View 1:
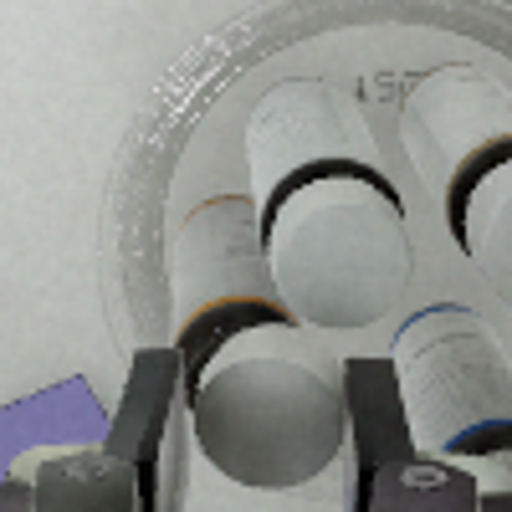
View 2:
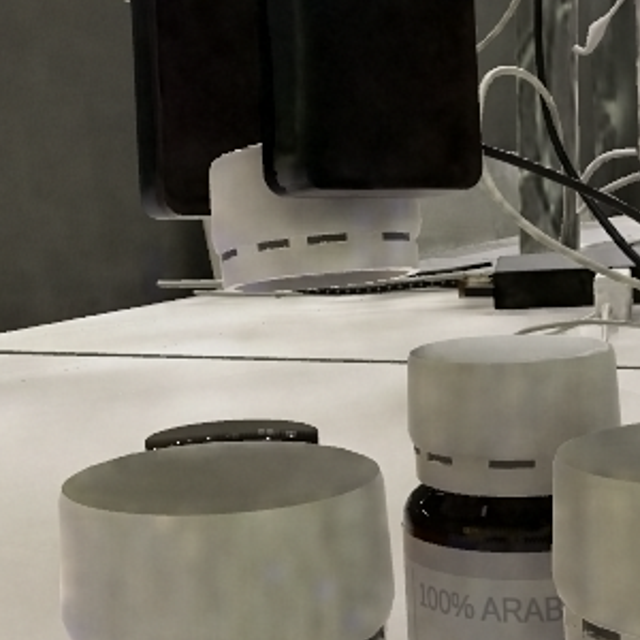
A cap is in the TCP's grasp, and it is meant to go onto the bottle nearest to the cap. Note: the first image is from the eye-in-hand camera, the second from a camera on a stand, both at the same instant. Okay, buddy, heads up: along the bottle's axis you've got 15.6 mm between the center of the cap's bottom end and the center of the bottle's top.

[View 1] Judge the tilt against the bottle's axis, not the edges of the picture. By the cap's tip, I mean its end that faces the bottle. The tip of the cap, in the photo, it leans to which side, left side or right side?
right
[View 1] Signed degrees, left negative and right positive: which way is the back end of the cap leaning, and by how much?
-9°
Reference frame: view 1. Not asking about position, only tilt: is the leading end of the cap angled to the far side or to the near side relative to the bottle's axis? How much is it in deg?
4 deg to the far side
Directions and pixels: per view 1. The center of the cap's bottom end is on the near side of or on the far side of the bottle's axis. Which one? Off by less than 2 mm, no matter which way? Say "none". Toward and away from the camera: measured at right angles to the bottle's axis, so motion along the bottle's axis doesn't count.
Near side
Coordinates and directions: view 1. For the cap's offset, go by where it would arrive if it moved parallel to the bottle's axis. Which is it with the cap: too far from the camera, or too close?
Too close to the camera, 9 mm.
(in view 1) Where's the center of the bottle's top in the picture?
(243, 394)
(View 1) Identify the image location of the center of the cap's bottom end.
(276, 387)
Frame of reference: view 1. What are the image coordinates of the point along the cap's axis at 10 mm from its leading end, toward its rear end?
(270, 415)
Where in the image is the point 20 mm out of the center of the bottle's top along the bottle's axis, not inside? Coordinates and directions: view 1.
(248, 455)
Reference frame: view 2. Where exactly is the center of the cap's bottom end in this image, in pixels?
(321, 281)
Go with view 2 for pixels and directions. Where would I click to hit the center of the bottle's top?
(231, 435)
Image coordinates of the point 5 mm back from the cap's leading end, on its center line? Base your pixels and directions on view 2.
(316, 234)
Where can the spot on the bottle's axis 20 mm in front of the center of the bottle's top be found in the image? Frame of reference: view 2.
(220, 245)
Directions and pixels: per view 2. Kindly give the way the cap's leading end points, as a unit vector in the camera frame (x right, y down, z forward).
[0.09, 0.99, -0.09]
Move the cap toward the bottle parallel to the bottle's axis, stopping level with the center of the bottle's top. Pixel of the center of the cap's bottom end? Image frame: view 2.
(329, 428)
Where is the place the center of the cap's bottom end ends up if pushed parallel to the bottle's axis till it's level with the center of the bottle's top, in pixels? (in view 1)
(271, 343)
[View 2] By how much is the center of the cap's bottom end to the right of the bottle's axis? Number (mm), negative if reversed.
+10
